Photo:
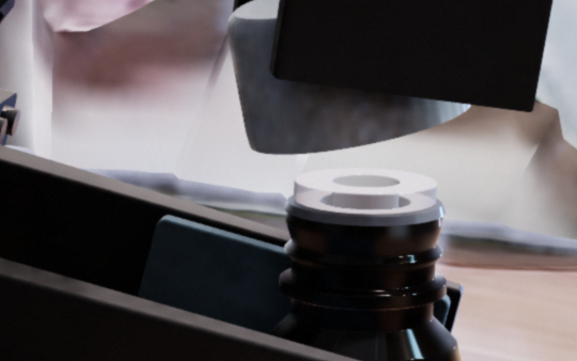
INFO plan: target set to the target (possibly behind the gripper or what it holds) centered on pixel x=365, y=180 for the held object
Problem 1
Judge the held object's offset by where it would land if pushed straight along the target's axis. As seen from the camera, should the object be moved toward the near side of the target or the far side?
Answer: near

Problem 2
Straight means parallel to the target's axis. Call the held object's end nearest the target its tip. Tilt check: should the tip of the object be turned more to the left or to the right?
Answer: left

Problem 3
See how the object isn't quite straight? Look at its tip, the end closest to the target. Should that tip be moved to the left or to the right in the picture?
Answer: Left

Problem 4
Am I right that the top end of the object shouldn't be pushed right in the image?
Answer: No

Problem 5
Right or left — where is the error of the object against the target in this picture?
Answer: Left

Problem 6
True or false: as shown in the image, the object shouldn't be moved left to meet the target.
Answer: True
